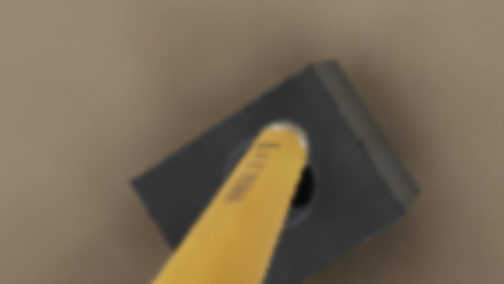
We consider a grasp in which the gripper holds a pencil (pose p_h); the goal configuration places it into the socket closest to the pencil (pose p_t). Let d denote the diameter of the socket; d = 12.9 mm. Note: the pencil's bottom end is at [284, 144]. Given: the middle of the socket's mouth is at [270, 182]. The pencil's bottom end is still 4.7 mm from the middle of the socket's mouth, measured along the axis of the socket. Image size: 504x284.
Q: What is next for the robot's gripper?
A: Tilt the pencil's rear end 5 deg left, pivoting on its leading end. Shift the pencil 2.6 mm left and 6.0 mm toward the bottom of the picture. Then guide it straight in.

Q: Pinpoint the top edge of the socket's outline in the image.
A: [270, 138]

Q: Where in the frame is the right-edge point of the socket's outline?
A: [314, 183]

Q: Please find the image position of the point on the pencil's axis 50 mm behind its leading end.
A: [263, 183]

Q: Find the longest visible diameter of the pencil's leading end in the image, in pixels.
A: 46 px

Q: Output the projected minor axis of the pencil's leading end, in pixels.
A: 46 px

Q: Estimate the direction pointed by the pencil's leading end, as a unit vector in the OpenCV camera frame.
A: [0.11, -0.03, 0.99]

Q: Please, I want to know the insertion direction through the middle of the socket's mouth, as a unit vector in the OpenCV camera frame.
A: [0.20, -0.02, 0.98]

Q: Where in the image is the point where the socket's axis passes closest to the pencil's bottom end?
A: [266, 185]

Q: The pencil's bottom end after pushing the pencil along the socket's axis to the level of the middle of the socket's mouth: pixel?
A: [288, 142]

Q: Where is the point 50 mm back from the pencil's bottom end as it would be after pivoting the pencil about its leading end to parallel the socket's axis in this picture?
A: [227, 175]
